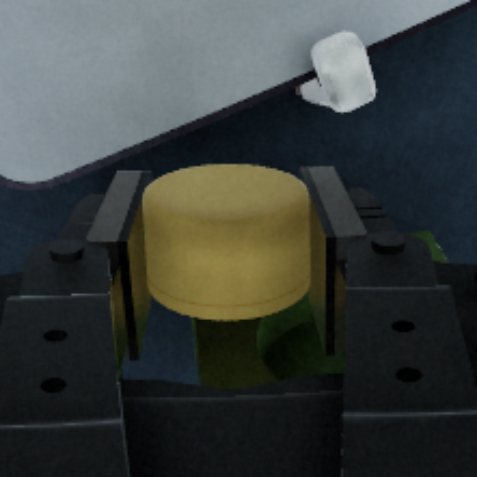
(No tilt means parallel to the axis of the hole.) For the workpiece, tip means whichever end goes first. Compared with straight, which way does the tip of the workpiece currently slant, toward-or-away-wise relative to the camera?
Toward the camera
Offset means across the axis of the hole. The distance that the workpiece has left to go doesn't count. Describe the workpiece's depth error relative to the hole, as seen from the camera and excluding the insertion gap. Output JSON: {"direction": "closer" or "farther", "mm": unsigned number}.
{"direction": "farther", "mm": 5}
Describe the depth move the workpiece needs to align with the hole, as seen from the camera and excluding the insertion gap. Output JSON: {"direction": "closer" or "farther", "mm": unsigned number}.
{"direction": "closer", "mm": 5}
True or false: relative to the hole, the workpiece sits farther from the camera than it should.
True
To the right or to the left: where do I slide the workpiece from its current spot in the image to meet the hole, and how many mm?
To the right, 22 mm
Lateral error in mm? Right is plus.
-22 mm
